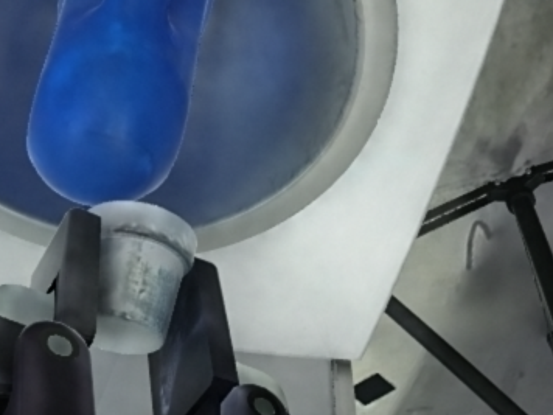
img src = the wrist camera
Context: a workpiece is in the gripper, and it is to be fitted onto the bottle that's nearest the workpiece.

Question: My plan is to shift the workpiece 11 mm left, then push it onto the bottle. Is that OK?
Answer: No. Swing the workpiece's rear end 3° right and 16° to the near side, pivoting on its leading end. Then make that move, and push it straight on.
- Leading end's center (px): x=138, y=233
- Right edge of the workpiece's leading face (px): x=196, y=245
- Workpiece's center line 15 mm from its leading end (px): x=125, y=295
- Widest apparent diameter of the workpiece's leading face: 118 px
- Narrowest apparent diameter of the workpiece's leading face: 61 px
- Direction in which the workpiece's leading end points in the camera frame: [0.19, -0.83, 0.53]
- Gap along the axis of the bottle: 22 mm
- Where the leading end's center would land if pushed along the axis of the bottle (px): x=146, y=169
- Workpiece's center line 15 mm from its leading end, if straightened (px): x=131, y=284
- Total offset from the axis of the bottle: 11 mm
